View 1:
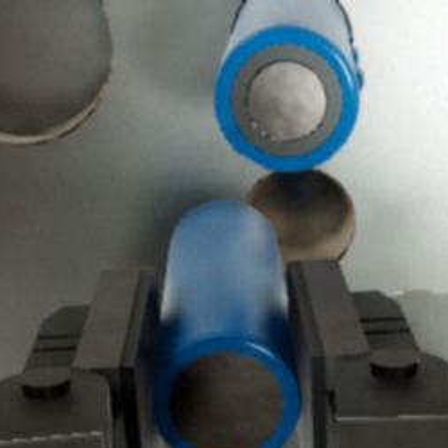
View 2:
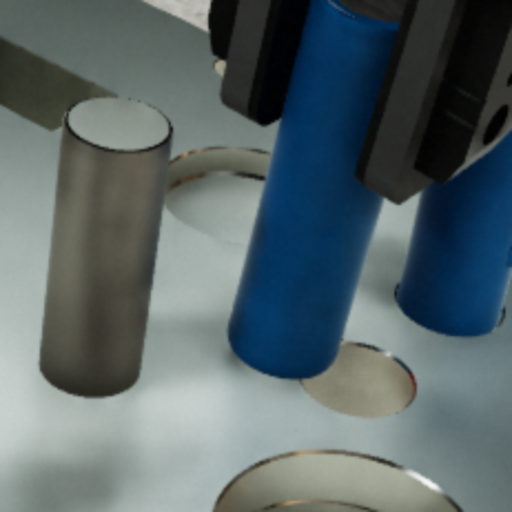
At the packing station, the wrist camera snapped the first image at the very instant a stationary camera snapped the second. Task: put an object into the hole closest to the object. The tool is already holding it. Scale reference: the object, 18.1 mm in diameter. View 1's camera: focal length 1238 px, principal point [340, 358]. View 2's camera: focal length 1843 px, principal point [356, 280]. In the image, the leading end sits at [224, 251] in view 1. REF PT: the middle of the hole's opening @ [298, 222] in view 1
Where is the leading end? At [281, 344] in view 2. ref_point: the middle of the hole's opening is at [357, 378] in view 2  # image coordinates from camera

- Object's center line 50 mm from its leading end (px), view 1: [225, 363]
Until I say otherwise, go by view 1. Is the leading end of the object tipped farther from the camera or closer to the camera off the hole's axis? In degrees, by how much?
Farther, 1 degree
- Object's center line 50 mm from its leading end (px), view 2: [355, 79]
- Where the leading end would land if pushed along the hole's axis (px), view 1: [225, 247]
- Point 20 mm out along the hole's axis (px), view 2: [380, 277]
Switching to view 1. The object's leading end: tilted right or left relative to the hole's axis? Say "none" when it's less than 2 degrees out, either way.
Left
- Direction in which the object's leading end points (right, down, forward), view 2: [-0.24, 0.79, 0.57]
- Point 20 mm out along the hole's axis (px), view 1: [298, 259]
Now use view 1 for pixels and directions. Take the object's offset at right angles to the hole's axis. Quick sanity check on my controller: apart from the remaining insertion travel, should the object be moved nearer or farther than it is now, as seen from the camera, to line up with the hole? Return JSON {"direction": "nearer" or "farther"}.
{"direction": "nearer"}
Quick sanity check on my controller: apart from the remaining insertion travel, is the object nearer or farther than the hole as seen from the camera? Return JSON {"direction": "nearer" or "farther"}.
{"direction": "farther"}
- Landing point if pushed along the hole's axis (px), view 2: [279, 354]
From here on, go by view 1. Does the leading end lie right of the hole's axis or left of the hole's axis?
Left
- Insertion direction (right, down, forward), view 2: [-0.18, 0.81, 0.56]
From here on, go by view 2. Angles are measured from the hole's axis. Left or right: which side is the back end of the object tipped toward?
Right
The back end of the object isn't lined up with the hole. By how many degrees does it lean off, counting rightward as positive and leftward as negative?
+3°
